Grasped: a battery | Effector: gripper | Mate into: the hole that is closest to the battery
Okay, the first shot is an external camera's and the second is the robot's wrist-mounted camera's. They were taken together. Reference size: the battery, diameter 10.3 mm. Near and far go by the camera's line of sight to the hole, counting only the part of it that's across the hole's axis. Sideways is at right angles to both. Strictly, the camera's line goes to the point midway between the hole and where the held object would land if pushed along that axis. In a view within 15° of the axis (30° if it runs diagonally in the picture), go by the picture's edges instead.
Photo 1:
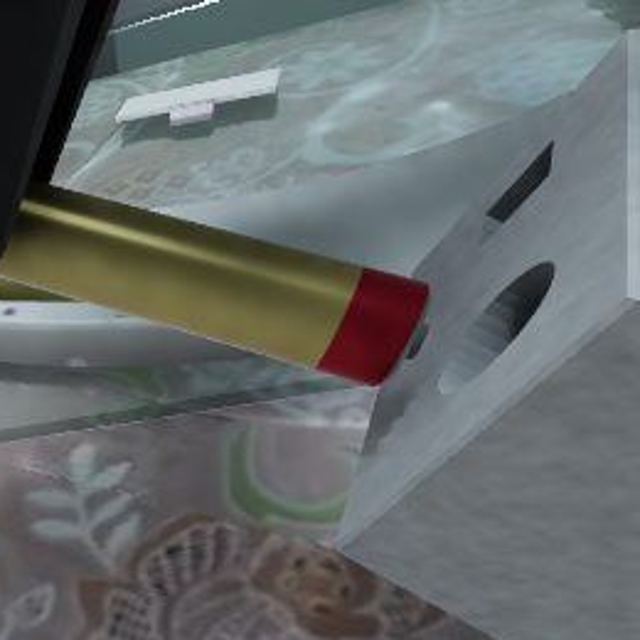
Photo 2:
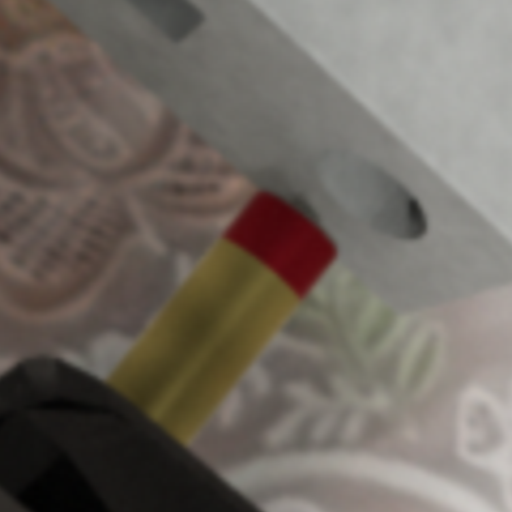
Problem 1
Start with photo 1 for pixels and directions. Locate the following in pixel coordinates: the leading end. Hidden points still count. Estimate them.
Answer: [420, 342]
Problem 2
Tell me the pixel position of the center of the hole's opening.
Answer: [492, 329]
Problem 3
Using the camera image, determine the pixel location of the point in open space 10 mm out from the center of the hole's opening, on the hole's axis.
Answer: [389, 277]
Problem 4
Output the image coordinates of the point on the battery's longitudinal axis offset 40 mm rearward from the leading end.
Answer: [32, 234]
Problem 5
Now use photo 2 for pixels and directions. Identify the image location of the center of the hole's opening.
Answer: [370, 195]
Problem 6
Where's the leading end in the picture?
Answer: [308, 209]
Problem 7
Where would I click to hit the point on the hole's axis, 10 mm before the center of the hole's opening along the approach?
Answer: [311, 273]
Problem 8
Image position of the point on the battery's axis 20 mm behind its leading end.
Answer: [181, 369]
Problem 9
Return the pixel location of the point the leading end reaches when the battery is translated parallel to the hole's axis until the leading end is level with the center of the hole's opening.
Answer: [325, 186]
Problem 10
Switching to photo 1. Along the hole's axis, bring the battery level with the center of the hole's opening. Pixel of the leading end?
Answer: [449, 357]
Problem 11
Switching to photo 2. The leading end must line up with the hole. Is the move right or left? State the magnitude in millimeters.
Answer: right, 4.0 mm
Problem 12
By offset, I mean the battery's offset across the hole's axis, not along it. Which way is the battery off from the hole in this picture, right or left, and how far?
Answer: Left, 4.0 mm
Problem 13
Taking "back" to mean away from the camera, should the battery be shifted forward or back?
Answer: forward
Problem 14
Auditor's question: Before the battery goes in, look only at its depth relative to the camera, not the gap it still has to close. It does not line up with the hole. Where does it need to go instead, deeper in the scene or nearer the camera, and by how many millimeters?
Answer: Nearer the camera, 4.7 mm
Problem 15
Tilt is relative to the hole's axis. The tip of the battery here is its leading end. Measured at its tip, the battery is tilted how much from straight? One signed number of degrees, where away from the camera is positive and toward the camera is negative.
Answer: -12°
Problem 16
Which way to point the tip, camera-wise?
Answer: Away from the camera.
